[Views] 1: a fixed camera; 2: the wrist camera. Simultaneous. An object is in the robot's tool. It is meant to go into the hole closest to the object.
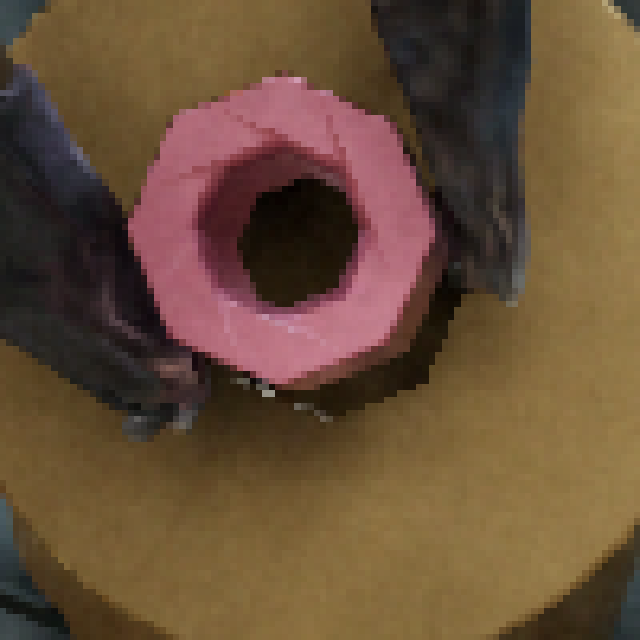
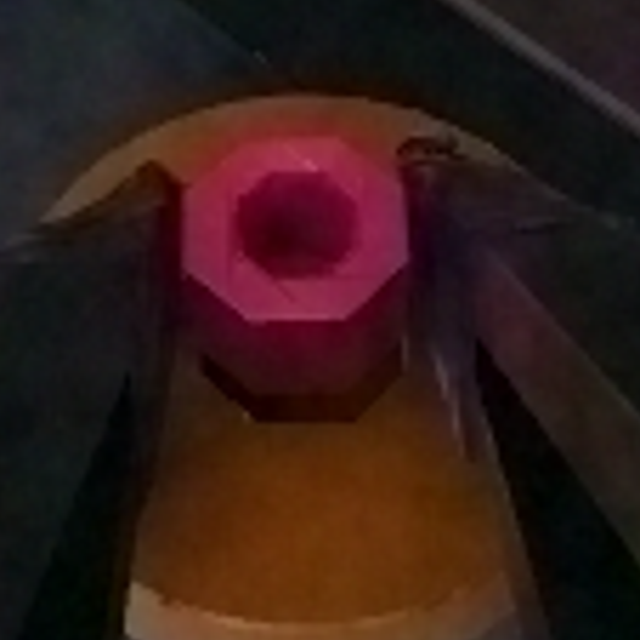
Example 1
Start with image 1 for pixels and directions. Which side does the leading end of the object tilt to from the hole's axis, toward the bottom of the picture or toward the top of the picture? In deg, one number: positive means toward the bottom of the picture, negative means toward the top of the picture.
0

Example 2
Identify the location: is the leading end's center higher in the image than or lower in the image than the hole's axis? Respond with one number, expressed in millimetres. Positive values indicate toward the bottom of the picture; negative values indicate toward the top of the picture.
-2

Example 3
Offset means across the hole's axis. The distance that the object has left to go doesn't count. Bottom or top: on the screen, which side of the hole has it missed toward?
top
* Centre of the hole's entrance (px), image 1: x=328, y=281
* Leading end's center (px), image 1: x=309, y=248
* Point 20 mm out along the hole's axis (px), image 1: x=286, y=259
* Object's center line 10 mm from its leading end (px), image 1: x=288, y=234
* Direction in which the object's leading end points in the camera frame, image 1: [0.01, -0.05, 1.00]
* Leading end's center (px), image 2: x=297, y=304
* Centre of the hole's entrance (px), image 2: x=303, y=333
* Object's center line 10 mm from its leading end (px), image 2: x=296, y=244
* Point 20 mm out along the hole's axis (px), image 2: x=300, y=216
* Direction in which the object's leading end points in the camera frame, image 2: [0.02, 0.71, 0.70]
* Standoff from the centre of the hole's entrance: 8 mm
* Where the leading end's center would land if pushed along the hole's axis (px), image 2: x=299, y=348
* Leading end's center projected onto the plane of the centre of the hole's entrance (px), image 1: x=326, y=258
